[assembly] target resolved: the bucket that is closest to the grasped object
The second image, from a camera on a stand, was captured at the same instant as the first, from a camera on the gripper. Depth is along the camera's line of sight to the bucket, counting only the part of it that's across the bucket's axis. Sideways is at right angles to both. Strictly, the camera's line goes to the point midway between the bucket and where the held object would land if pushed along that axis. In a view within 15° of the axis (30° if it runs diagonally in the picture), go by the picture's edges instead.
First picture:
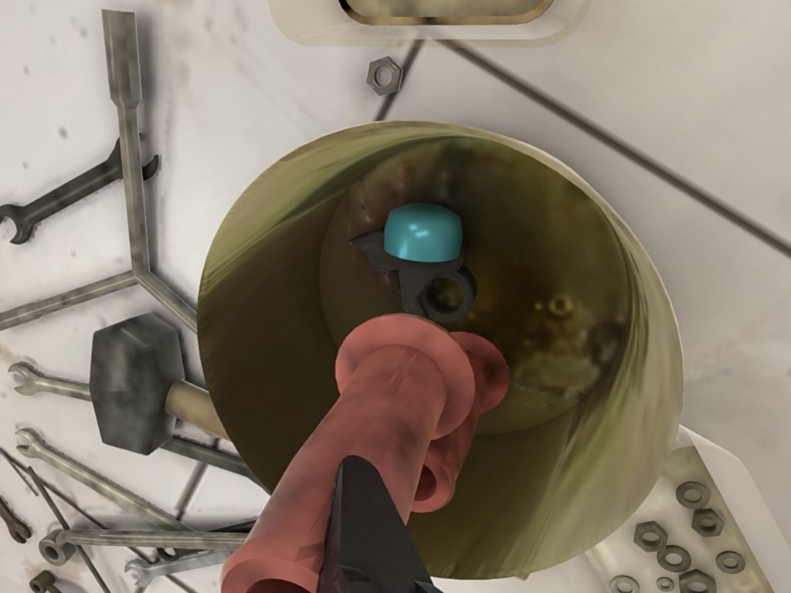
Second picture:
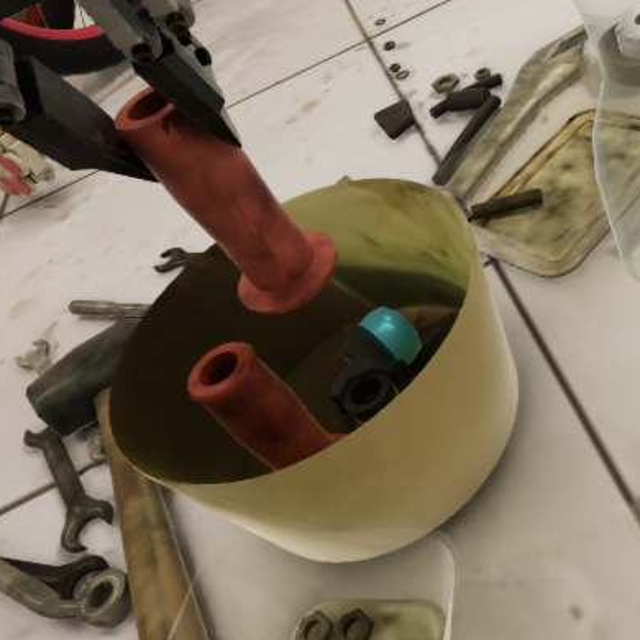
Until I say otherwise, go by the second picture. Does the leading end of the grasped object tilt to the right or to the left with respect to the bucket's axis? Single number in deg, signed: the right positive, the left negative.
2

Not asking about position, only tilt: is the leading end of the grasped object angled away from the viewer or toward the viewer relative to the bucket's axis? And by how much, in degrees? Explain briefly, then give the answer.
Leading end at [290, 273]
50 mm back along its center line: [217, 184]
If it were straight, that would be at [218, 179]
The difference has a component of 3.7 px toward the viewer
At about 1.23 px/mm, that's 3.7 / 1.23 = 3.0 mm
Its back end leans asin(3.0 / 50) = 3° that way, so its leading end points away from the viewer
Final answer: 3° away

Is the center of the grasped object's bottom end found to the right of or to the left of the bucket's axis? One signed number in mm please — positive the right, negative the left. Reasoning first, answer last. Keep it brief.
Leading end at [290, 273], bucket at [291, 306]
Gap along the axis ≈ 13.7 mm
Pushed straight in, it lands at [307, 295]
Its miss has a component of 19.6 px to the right
Scale that way ≈ 2.48 px/mm
Offset = 19.6 / 2.48 = 7.9 mm
Final answer: 7.9
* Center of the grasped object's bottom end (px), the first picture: [405, 376]
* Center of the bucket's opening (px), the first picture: [411, 377]
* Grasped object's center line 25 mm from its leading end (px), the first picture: [383, 422]
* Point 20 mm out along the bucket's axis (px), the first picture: [392, 407]
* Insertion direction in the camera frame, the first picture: [0.31, -0.33, 0.89]
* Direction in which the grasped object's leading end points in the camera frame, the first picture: [0.26, -0.37, 0.89]
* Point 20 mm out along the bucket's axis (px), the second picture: [265, 274]
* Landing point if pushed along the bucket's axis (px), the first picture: [417, 357]

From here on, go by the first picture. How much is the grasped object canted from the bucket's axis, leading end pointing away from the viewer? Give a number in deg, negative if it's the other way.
-1

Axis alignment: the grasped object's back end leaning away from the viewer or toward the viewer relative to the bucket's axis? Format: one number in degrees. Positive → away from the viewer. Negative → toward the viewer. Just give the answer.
1
